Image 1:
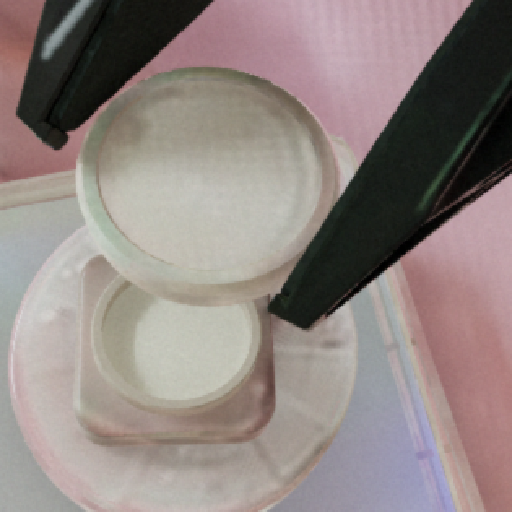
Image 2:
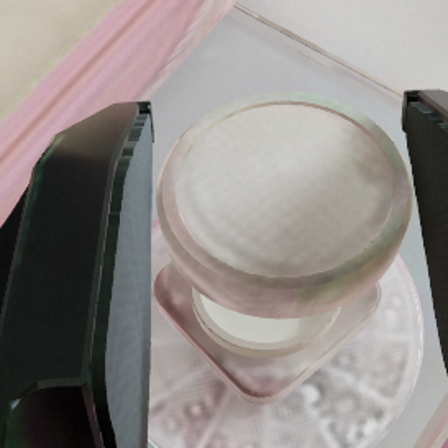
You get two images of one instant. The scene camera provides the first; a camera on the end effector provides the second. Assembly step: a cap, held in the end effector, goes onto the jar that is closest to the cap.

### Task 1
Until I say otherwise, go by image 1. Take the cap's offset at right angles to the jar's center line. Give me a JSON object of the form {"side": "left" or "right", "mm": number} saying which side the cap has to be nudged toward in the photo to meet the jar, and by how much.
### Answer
{"side": "left", "mm": 2.9}

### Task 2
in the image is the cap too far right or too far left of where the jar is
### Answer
too far right

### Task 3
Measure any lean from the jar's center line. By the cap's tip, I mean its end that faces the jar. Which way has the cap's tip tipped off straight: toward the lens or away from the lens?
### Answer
Away from the lens, by 4°.

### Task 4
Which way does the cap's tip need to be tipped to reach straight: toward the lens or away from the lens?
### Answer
Toward the lens, by 4°.

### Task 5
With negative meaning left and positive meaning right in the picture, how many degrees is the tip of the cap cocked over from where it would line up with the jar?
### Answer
3°

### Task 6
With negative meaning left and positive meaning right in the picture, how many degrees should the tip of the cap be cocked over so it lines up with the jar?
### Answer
-3°

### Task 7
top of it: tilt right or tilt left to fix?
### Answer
right

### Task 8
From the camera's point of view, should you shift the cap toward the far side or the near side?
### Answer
The near side

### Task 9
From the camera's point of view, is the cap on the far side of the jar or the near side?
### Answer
The far side

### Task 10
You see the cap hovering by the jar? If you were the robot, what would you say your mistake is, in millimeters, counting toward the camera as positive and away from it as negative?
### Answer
-5.4 mm
